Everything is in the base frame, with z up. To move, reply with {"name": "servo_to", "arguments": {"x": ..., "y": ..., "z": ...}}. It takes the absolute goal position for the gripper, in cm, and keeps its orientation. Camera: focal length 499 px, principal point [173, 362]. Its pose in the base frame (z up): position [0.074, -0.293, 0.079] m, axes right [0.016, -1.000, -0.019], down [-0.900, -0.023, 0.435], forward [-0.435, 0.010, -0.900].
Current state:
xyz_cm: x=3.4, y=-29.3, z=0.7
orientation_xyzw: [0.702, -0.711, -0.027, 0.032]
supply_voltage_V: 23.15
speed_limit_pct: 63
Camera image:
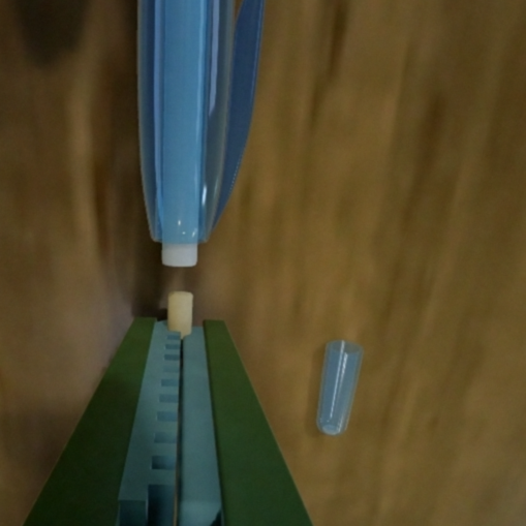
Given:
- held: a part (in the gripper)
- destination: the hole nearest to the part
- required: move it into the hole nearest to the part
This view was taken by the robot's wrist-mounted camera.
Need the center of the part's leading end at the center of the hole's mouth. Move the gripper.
{"name": "servo_to", "arguments": {"x": 4.1, "y": -29.3, "z": 1.6}}
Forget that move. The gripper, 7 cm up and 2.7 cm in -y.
{"name": "servo_to", "arguments": {"x": 3.4, "y": -32.0, "z": 7.7}}
